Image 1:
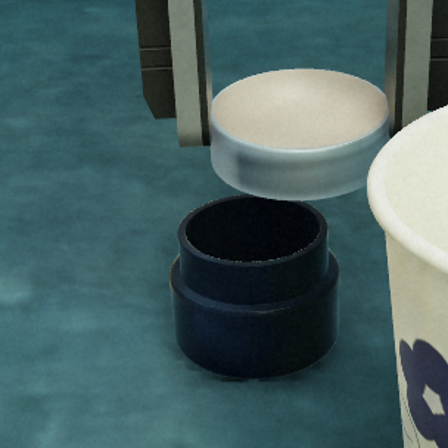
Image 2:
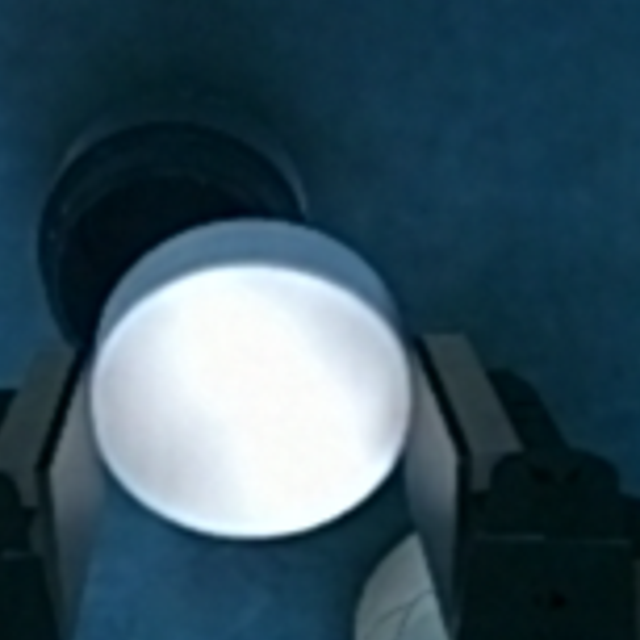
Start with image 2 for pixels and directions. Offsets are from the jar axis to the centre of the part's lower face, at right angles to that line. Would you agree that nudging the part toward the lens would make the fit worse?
No
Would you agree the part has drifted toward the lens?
No
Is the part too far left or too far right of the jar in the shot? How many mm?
Right, 11.6 mm
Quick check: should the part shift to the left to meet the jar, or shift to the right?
It should shift to the left.
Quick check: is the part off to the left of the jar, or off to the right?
It's off to the right.
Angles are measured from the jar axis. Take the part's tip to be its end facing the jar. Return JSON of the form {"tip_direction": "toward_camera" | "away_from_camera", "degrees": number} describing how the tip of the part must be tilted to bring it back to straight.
{"tip_direction": "away_from_camera", "degrees": 4}
